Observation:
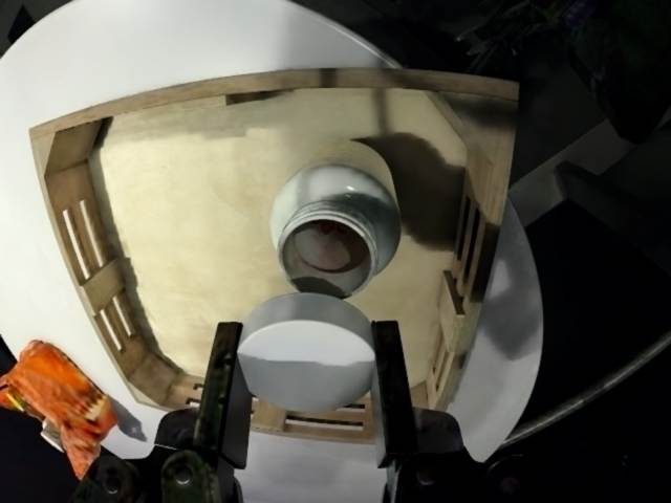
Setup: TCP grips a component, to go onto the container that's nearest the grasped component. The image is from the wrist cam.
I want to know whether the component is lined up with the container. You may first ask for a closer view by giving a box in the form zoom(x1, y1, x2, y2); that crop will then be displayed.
zoom(180, 160, 470, 450)
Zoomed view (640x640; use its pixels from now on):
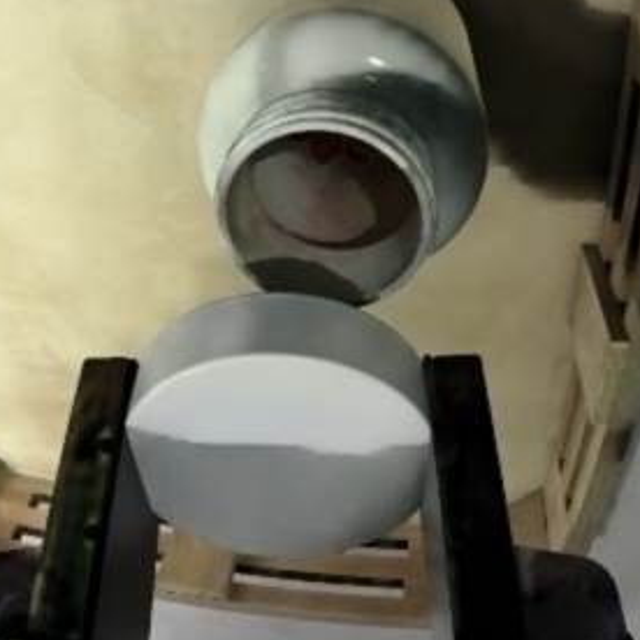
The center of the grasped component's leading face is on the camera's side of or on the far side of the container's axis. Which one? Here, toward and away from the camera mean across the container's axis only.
Far side
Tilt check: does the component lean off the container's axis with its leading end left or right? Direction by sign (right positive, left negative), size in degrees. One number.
-8
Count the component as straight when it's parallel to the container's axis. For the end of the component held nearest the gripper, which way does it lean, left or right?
right
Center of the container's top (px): (320, 222)
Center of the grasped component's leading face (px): (282, 410)
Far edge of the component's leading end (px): (259, 497)
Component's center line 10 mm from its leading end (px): (279, 466)
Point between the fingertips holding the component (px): (284, 396)
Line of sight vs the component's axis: 46°
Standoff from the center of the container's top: 30.1 mm
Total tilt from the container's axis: 8°
